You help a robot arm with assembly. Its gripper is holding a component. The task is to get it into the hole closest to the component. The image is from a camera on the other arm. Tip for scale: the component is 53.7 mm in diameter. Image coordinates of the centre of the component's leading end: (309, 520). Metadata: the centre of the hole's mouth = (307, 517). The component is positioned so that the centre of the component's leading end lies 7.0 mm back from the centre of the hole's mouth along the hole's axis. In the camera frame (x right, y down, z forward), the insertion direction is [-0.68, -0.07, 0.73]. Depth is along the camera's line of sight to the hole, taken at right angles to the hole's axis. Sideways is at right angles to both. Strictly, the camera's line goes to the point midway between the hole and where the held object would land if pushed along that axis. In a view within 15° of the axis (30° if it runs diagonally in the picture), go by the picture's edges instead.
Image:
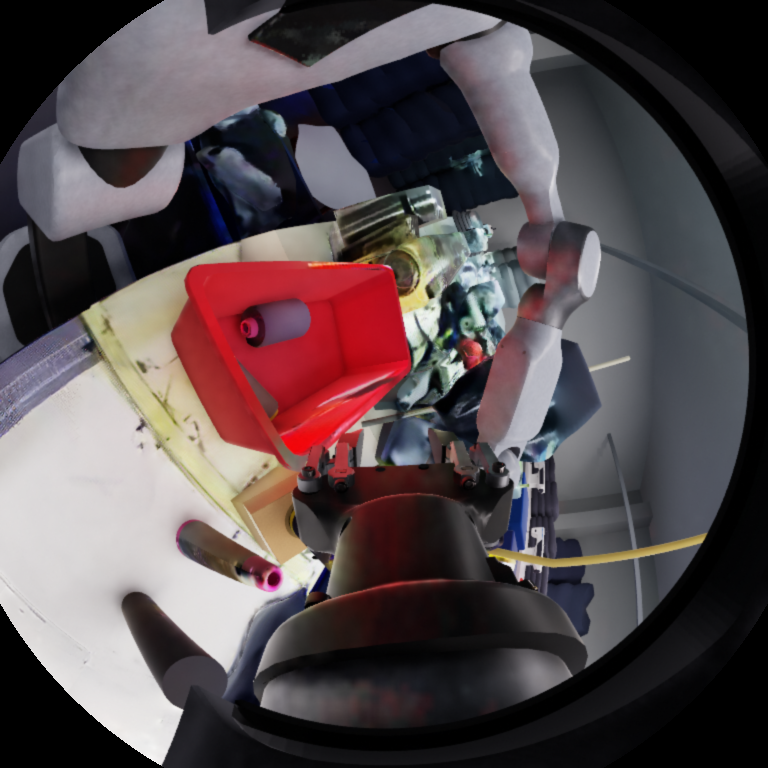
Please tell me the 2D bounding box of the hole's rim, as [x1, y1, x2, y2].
[288, 499, 324, 535]
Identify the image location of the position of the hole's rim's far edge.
(318, 527)
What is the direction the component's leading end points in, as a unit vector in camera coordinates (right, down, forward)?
[-0.56, 0.02, 0.82]
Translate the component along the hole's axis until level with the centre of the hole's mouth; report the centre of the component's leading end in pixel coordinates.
(306, 517)
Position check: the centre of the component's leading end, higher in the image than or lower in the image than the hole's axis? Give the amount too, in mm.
0.7 mm lower
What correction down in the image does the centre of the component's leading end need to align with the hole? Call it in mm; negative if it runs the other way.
-0.7
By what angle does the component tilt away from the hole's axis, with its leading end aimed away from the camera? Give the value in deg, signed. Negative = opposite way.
10
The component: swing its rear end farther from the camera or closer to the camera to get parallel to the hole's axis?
Farther
